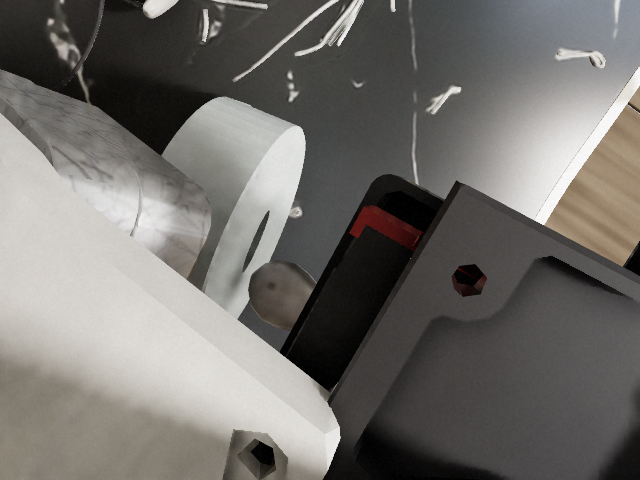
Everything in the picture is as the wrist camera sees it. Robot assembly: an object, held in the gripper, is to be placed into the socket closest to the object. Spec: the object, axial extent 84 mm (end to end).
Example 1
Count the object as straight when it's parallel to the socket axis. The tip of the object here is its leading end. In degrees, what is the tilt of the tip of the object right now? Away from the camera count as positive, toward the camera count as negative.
+12°

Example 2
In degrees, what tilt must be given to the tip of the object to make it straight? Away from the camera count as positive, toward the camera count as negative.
-12°

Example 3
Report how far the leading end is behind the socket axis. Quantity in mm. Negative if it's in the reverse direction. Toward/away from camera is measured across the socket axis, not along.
-0.9

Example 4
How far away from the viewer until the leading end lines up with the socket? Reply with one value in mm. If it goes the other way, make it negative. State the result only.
0.9
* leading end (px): (253, 275)
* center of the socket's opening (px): (256, 241)
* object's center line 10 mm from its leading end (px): (282, 294)
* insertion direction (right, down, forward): [-0.91, -0.39, 0.10]
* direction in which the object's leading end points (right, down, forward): [-0.80, -0.50, 0.32]
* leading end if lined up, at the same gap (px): (267, 246)
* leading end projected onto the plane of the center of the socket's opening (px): (242, 270)
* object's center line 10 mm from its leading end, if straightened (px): (286, 289)
